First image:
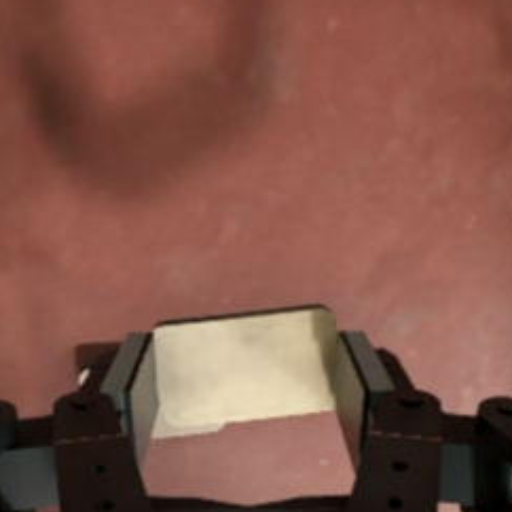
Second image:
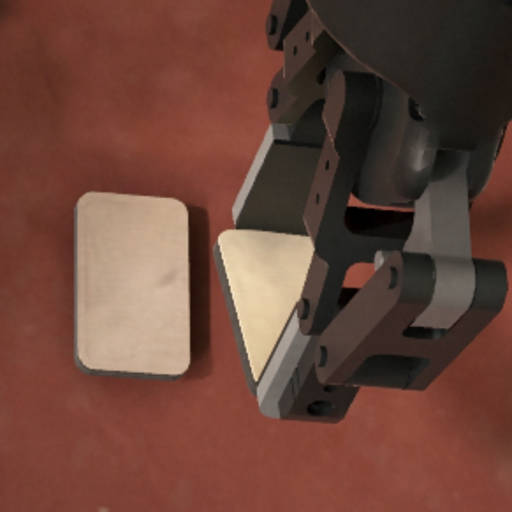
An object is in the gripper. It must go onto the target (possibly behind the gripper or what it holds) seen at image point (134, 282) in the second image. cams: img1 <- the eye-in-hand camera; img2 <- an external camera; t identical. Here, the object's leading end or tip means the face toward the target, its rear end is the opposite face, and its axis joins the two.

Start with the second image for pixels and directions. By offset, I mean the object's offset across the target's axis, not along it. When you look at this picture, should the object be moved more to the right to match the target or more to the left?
left
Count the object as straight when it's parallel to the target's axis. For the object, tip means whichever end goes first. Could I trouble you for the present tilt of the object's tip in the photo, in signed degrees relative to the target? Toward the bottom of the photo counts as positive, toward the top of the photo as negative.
+16°
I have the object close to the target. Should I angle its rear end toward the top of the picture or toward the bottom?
Bottom
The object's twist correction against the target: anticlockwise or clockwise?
The twist correction is clockwise.
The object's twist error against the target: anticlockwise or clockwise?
The twist error is anticlockwise.
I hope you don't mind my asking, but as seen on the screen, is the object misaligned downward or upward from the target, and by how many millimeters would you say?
Downward, 19.9 mm
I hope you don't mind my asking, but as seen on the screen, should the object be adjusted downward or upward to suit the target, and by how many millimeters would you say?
Upward, 19.9 mm
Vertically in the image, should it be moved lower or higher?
Higher
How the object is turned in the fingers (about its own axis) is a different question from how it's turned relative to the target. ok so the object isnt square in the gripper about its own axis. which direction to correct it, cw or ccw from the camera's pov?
cw
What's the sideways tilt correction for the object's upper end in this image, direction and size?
Left, 5°
